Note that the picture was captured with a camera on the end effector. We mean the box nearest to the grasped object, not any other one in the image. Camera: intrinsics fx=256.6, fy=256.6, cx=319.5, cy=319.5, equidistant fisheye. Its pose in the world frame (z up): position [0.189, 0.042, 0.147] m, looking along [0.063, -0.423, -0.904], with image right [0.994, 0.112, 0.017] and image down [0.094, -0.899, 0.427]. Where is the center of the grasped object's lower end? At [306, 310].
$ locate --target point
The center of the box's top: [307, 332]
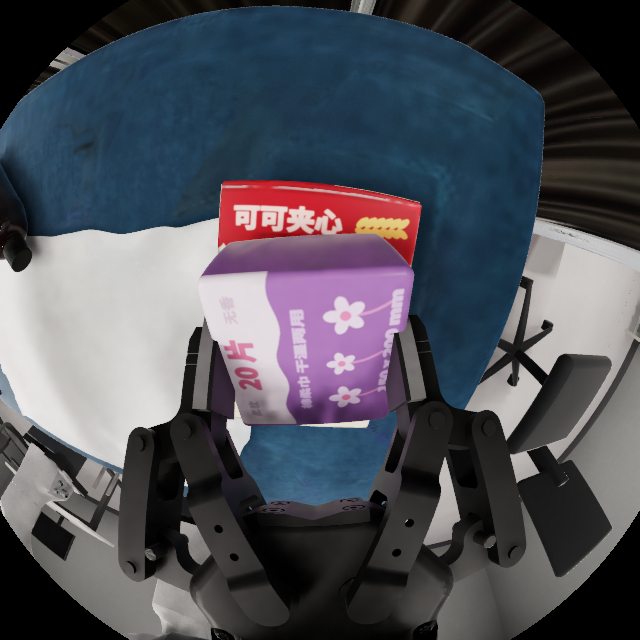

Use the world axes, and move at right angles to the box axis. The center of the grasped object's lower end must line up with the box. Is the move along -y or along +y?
-y
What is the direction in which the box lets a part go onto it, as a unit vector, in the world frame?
[0.00, 0.00, -1.00]
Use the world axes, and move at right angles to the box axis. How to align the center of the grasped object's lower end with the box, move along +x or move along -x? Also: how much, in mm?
2.1 mm +x
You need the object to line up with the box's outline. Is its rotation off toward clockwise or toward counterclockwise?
It's off toward counterclockwise.
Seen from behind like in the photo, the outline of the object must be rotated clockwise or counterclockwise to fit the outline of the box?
clockwise
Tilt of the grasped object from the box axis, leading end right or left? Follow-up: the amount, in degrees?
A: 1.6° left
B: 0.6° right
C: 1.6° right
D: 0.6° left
A
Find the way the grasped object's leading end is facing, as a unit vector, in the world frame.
[-0.03, 0.13, -0.99]
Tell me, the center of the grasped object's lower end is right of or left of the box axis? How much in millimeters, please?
1.6 mm left
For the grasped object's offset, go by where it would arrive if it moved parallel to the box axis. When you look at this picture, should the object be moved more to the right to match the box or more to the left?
right
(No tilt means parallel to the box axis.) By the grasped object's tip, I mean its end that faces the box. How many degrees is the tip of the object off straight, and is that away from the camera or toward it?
7.3°, toward the camera
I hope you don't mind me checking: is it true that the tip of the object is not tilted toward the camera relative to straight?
No
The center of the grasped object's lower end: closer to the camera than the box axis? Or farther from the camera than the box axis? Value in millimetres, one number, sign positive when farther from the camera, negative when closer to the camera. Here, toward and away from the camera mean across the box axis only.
-15.5
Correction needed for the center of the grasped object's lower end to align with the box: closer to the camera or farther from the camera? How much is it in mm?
15.5 mm farther
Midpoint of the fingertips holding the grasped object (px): [305, 321]
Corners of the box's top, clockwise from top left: [219, 180], [426, 203], [367, 429], [229, 418]
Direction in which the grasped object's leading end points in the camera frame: [-0.03, -0.54, 0.84]
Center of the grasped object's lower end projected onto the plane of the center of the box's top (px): [306, 305]
